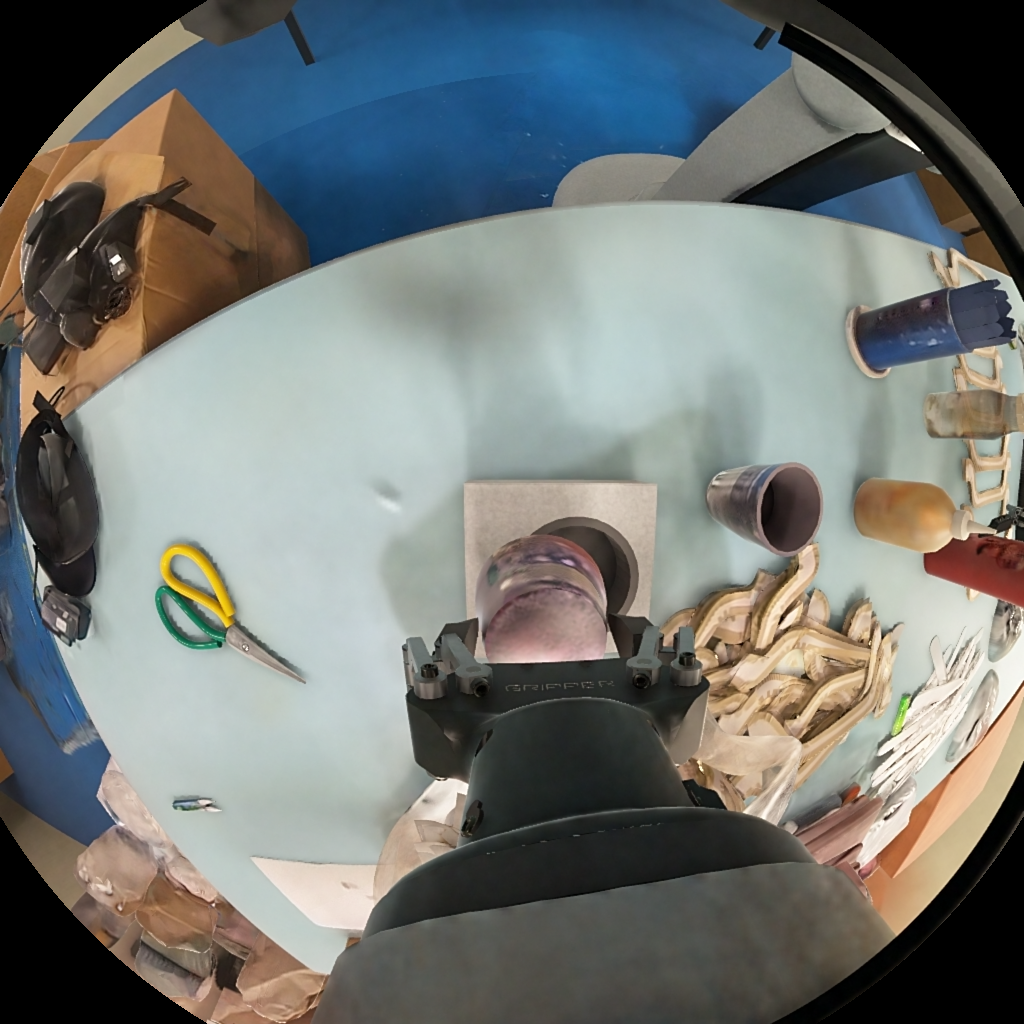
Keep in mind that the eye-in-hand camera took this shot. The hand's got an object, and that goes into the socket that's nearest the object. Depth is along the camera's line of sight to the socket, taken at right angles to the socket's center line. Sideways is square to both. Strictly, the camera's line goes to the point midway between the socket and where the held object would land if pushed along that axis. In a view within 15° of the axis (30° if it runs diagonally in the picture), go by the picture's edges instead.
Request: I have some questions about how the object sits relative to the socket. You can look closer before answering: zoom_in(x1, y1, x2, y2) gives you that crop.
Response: zoom_in(340, 370, 680, 710)
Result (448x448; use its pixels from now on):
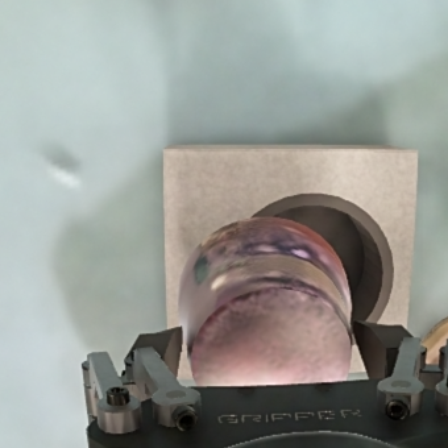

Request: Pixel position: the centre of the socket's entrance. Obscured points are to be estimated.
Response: (309, 281)

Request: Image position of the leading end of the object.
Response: (263, 299)

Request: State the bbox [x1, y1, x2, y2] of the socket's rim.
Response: [233, 205, 383, 350]

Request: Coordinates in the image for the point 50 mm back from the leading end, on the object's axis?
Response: (270, 348)

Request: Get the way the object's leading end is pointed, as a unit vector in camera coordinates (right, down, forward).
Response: [0.01, -0.20, 0.98]

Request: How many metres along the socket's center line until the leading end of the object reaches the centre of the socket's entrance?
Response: 0.0350 m

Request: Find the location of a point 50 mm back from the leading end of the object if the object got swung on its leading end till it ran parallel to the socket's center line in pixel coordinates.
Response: (276, 340)

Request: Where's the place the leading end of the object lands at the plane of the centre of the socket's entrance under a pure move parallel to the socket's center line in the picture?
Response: (256, 278)

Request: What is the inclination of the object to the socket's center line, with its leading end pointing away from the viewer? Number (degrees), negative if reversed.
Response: -3

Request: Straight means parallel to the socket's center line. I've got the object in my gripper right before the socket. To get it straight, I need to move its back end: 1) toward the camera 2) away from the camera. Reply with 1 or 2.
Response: 1

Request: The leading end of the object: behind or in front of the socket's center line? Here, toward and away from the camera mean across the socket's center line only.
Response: In front

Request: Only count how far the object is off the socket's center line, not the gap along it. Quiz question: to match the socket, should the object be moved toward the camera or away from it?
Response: Away from it

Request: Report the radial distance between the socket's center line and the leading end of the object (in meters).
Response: 0.0297 m
